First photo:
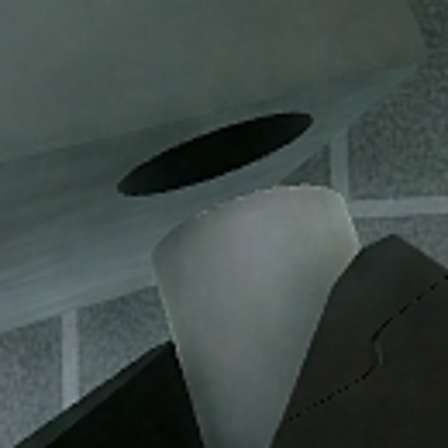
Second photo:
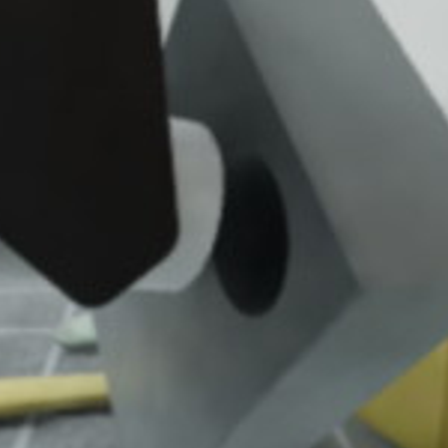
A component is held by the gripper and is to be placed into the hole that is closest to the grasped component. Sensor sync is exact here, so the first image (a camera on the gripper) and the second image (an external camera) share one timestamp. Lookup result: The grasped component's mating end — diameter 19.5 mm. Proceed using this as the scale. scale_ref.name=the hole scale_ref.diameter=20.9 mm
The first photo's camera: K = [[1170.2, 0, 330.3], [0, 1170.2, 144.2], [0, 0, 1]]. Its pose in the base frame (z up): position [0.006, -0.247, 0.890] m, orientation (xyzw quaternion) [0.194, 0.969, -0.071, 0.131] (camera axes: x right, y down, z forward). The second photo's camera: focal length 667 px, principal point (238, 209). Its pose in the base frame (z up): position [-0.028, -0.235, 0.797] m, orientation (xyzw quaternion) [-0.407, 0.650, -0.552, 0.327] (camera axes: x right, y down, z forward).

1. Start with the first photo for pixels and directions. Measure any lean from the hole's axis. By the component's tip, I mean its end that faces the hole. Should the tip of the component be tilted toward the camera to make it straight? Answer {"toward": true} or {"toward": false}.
{"toward": true}

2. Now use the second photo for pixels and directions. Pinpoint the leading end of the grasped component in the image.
(182, 206)

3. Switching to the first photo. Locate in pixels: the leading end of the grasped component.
(247, 230)

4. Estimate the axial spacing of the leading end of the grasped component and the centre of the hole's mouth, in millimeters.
9 mm

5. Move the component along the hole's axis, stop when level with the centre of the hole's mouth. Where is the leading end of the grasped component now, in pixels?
(216, 145)

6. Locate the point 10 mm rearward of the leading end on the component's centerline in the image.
(278, 328)

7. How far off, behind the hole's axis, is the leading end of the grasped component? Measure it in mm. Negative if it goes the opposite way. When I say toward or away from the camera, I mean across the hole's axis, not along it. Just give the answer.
-5

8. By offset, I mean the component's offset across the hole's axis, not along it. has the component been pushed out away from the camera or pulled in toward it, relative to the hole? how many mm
pulled in toward the camera, 5 mm

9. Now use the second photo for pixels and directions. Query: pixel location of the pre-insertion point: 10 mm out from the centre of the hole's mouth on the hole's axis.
(168, 239)

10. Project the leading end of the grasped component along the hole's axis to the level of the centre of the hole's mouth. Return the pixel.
(252, 202)

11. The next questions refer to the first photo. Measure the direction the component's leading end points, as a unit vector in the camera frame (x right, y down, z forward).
[-0.31, -0.88, 0.37]

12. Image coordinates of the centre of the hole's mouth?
(216, 155)

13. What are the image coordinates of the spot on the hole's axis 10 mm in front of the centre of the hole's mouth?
(250, 247)

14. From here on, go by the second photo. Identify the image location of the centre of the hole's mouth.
(244, 233)

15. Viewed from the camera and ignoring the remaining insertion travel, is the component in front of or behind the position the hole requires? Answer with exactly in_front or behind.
in_front

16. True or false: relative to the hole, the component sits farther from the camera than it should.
False
